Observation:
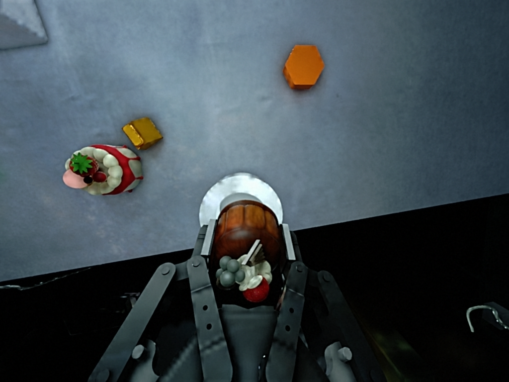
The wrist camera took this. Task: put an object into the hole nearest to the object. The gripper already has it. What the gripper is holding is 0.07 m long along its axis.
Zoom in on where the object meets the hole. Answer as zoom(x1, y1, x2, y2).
zoom(180, 160, 350, 330)
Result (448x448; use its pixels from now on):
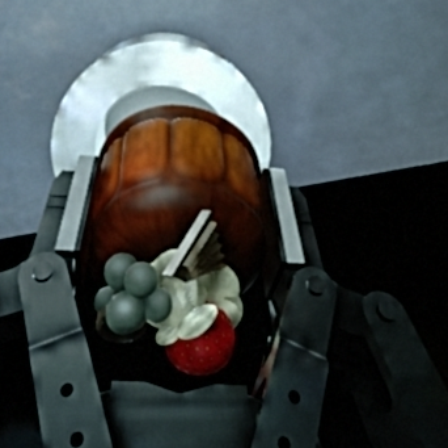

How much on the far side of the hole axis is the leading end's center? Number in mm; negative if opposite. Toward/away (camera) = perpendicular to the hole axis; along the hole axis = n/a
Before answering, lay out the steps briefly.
Leading end at (178, 176), hole at (162, 151)
Gap along the axis ≈ 45.9 mm
Pushed straight in, it lands at (175, 139)
Its miss has a component of 10.7 px closer to the camera
Scale that way ≈ 1.96 px/mm
Offset = 10.7 / 1.96 = 5.5 mm
=> -5.5

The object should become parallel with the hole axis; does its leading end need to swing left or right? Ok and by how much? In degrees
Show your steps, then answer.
Leading end at (178, 176)
50 mm back along its center line: (173, 275)
If it were straight, that would be at (182, 244)
The difference has a component of 9.5 px left
At about 3.5 px/mm, that's 9.5 / 3.5 = 2.7 mm
Its rear end leans asin(2.7 / 50) = 3° that way, so its leading end points right
=> 3° left

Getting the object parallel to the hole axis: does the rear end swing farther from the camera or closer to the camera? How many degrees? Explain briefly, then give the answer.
If it were straight, the object would be seen about 22° from end-on
It's seen about 34° from end-on
Its rear end leans 34 - 22 = 12° farther from the camera, so its leading end points closer to the camera
=> 12° closer

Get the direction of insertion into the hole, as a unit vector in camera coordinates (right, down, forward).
[-0.07, -0.18, 0.98]

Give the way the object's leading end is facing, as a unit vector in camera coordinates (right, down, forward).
[-0.01, -0.38, 0.92]

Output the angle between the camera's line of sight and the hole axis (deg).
19
